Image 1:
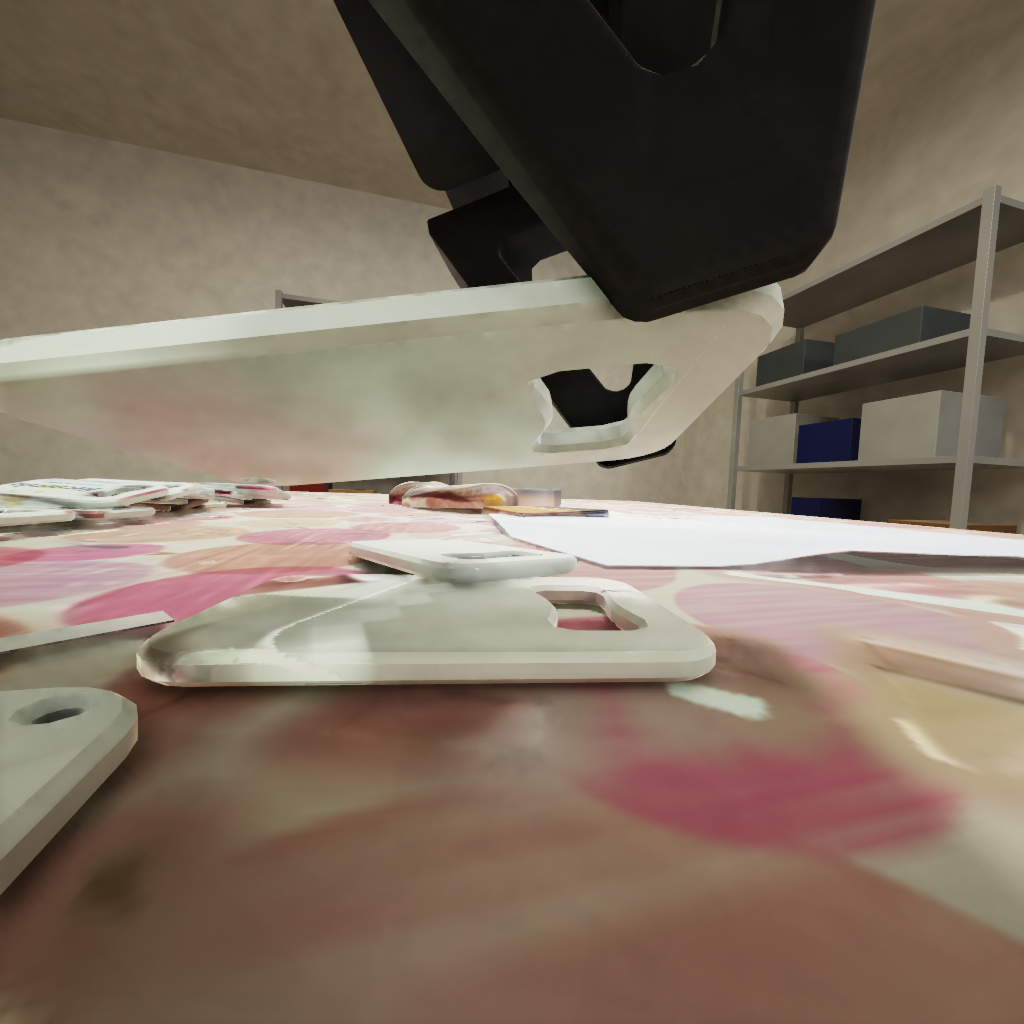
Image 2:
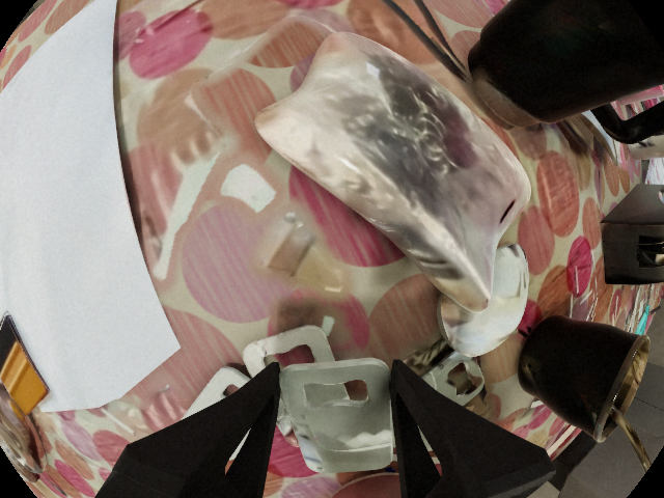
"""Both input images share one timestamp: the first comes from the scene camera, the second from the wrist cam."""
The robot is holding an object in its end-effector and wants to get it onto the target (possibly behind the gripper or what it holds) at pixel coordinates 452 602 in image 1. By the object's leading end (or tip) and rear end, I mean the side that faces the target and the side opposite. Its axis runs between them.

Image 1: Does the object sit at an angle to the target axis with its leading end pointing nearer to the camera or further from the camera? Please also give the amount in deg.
nearer, 13 degrees
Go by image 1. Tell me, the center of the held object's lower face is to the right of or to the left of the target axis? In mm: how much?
left, 6.7 mm
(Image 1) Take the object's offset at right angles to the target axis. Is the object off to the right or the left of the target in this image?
The left
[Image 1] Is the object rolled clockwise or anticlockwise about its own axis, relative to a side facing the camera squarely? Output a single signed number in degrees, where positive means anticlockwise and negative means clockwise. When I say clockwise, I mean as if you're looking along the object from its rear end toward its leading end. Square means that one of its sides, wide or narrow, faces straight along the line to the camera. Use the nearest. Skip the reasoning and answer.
-17
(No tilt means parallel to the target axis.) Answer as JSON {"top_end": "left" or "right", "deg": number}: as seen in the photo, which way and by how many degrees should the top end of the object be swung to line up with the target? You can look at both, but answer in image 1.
{"top_end": "right", "deg": 3}
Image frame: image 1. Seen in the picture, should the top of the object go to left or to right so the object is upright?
right
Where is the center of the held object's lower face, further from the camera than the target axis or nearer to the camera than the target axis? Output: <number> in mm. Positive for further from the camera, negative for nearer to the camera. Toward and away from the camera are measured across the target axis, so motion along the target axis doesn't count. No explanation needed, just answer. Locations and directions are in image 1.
-15.9
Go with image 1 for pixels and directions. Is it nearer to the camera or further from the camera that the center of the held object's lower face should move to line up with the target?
further
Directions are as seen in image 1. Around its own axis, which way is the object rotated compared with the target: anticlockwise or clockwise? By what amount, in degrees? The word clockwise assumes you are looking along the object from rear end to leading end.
clockwise, 10 degrees
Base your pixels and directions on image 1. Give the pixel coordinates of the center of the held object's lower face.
(415, 434)
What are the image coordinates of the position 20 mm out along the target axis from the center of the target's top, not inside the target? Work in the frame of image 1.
(455, 497)
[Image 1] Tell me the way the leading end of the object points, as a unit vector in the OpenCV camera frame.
[0.06, 0.99, -0.15]
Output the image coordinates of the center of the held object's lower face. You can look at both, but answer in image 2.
(342, 425)
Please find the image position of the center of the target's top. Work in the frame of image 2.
(304, 396)
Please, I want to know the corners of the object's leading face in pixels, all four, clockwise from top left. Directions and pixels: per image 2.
(274, 363), (388, 353), (392, 462), (309, 468)
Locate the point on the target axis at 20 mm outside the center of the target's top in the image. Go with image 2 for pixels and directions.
(306, 416)
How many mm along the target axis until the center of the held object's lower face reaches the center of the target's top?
29.4 mm
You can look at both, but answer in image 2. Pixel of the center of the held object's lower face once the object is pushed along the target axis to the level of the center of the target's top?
(333, 394)
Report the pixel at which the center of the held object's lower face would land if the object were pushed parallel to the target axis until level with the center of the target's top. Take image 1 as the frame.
(411, 633)
